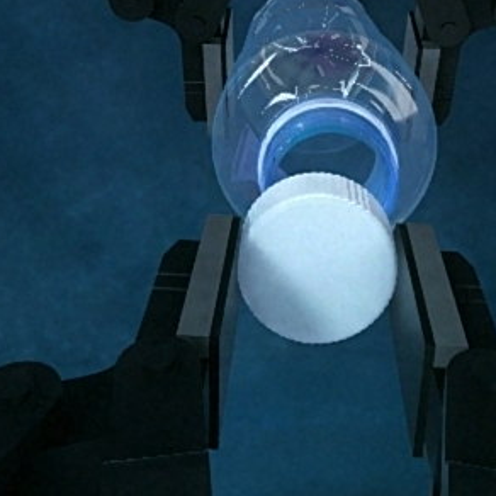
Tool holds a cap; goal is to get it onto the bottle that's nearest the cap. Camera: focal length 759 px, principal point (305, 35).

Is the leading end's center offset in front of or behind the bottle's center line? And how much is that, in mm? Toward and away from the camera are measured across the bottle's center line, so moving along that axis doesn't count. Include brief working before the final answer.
Leading end at (316, 244), bottle at (330, 189)
Gap along the axis ≈ 2.3 mm
Pushed straight on, it lands at (316, 240)
Its miss has a component of 49.4 px away from the viewer
Scale that way ≈ 4.56 px/mm
Offset = 49.4 / 4.56 = 10.8 mm
Answer: behind, 10.8 mm
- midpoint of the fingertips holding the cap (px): (316, 278)
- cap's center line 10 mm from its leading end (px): (317, 267)
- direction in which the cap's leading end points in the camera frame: [-0.01, -0.17, 0.99]
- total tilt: 1 deg
